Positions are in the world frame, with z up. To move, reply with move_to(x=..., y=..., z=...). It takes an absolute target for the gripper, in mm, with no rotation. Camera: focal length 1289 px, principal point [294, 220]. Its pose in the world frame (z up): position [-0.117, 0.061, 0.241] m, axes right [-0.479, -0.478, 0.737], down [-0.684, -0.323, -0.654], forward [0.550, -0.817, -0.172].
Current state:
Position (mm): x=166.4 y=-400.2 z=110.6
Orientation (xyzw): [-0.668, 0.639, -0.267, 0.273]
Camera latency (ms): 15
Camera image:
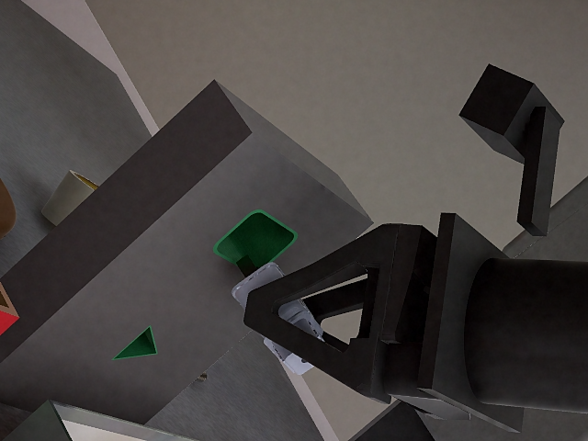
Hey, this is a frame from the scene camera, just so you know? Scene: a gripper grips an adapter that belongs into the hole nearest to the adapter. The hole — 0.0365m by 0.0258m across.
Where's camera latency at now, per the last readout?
15 ms

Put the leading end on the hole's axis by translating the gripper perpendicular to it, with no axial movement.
move_to(x=166.4, y=-398.3, z=120.2)
